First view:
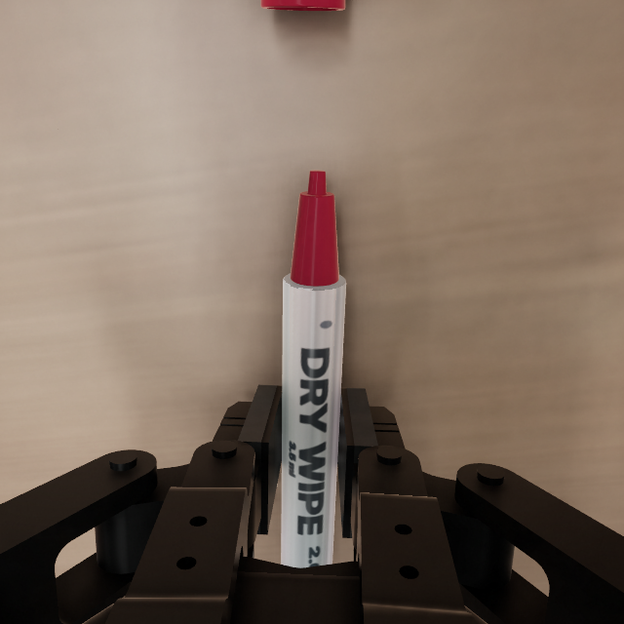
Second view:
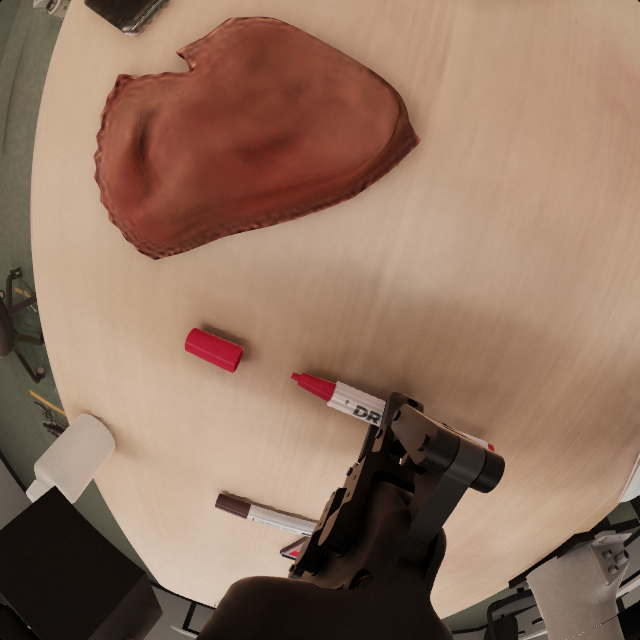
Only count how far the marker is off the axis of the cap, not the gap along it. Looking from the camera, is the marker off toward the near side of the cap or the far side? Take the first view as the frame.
Far side
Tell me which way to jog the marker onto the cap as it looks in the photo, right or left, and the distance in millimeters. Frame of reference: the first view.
Left, 3.7 millimeters
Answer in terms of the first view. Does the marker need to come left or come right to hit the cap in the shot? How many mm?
Left, 3.7 mm
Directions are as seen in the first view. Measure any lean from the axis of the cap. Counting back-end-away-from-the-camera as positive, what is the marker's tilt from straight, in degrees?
-5 degrees
